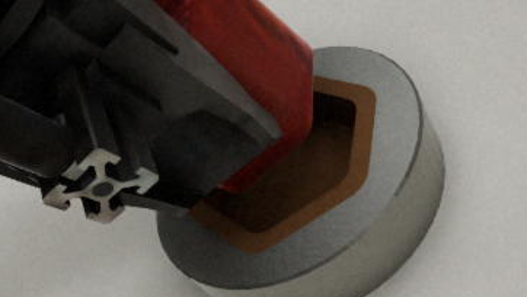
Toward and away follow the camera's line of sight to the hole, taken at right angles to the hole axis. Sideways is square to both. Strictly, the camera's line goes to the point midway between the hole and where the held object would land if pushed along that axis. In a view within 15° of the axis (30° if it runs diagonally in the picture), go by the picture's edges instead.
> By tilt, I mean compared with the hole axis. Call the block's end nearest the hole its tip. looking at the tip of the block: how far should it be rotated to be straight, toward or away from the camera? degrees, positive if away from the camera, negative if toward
-10.6°
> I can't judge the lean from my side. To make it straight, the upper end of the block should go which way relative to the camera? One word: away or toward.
away
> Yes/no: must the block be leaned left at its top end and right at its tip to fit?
no
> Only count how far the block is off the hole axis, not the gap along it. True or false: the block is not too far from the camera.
False
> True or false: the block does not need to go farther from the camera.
True
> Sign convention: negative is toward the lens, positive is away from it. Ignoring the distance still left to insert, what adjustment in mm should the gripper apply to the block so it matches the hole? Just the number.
-9.0
